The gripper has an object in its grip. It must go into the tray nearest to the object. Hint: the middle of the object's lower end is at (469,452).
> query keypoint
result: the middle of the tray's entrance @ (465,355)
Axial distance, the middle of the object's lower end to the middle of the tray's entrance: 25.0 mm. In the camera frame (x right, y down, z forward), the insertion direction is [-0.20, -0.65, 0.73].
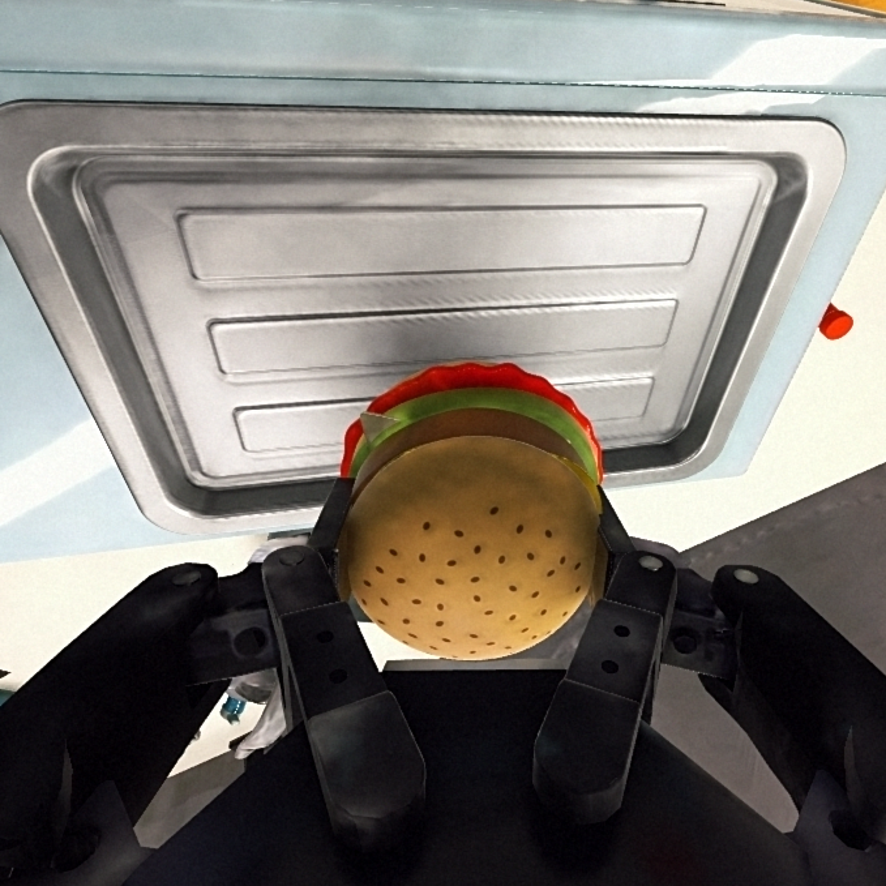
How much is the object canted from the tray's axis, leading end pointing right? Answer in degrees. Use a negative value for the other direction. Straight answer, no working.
+7
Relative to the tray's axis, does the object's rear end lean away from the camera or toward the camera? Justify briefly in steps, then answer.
If it were straight, the object would be seen about 47° from end-on
It's seen about 36° from end-on
Its rear end leans 47 - 36 = 11° toward the camera, so its leading end points away from the camera
So: Toward
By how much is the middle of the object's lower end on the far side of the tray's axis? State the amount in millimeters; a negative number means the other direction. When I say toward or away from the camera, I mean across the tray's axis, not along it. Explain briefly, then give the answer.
Leading end at (469,452), tray at (465,355)
Gap along the axis ≈ 25.0 mm
Pushed straight in, it lands at (457,402)
Its miss has a component of 43.1 px away from the camera
Scale that way ≈ 2.26 px/mm
Offset = 43.1 / 2.26 = 19.1 mm
So: +19.1
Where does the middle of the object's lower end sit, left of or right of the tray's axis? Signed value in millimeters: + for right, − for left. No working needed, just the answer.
-6.6
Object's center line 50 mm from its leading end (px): (469,569)
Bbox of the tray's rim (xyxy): [14, 149, 823, 516]
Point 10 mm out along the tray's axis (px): (470,374)
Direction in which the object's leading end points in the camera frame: [-0.05, -0.52, 0.85]
